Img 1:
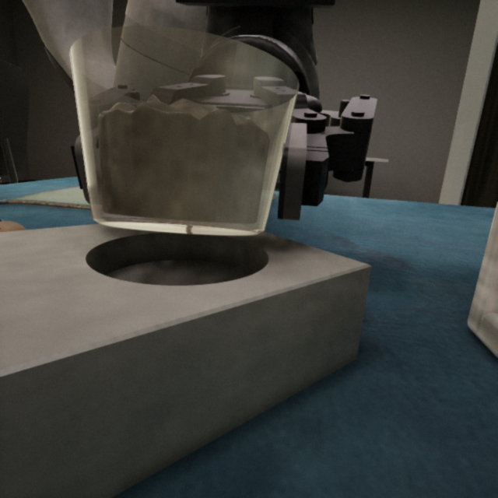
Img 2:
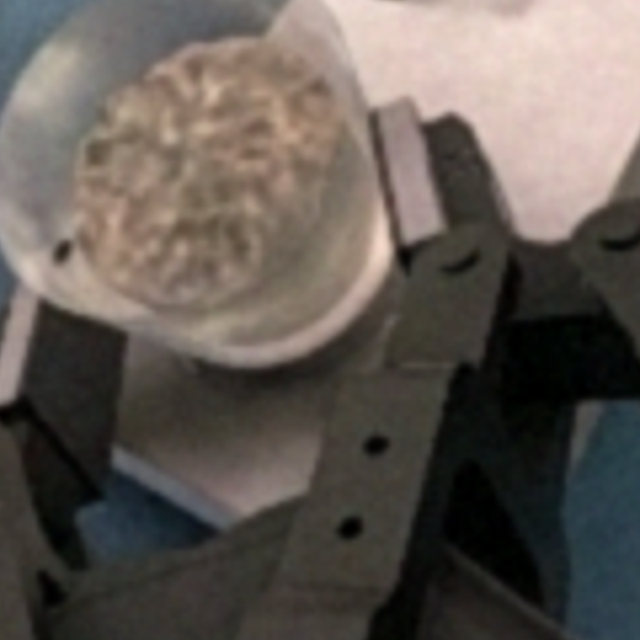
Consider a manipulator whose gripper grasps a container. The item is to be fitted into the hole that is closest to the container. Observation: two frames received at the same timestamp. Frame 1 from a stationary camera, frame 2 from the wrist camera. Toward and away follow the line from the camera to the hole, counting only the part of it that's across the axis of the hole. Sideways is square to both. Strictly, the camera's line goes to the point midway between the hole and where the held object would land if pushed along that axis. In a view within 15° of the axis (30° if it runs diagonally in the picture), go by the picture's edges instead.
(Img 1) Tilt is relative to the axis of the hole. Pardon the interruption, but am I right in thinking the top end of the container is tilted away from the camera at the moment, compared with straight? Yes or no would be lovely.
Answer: Yes

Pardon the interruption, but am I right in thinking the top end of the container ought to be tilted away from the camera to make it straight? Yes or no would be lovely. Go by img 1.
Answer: No

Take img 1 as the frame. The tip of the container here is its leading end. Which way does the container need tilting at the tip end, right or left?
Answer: Right

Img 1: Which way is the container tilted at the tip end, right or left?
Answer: Left

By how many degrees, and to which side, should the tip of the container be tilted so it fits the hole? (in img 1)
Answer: 3° to the right
